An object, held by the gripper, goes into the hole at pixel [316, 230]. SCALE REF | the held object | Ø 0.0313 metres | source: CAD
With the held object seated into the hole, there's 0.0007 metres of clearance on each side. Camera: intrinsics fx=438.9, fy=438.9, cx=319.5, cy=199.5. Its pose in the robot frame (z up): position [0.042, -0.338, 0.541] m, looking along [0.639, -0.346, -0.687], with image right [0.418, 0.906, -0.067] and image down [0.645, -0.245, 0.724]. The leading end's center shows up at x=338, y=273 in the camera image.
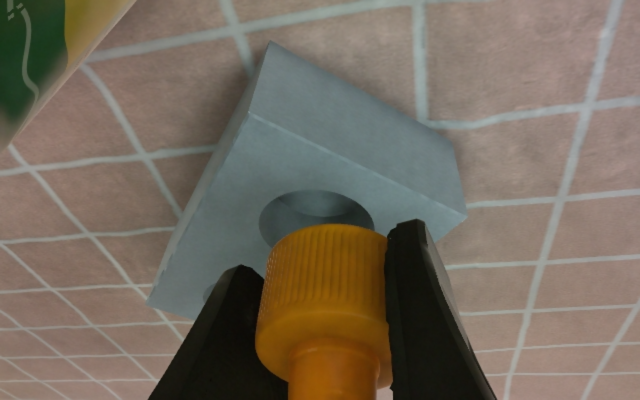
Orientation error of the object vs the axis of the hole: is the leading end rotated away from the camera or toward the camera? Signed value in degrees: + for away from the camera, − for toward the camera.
4.5
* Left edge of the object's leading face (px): x=266, y=266

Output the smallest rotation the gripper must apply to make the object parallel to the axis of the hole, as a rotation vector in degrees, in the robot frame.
[1, 5, 0]
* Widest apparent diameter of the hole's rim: 116 px
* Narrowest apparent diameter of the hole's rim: 74 px

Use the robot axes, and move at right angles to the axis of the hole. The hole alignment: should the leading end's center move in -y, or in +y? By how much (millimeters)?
-y, 13 mm

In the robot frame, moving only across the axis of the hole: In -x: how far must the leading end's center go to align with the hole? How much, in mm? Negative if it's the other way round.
-12

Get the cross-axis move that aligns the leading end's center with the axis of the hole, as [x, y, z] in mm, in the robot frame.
[11.9, -12.9, 0.0]

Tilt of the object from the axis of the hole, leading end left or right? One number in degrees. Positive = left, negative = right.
-1.3

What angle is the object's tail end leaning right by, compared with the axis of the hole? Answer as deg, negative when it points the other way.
-1.3
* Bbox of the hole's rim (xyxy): [259, 189, 374, 264]
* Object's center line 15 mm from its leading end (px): x=334, y=335
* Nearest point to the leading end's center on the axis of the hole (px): x=308, y=309

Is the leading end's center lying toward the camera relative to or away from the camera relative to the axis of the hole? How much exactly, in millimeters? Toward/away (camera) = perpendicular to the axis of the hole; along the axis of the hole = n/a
Toward, 16 mm
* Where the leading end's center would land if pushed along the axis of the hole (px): x=342, y=191
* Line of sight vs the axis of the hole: 50.6 degrees
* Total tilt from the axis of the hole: 4.7 degrees
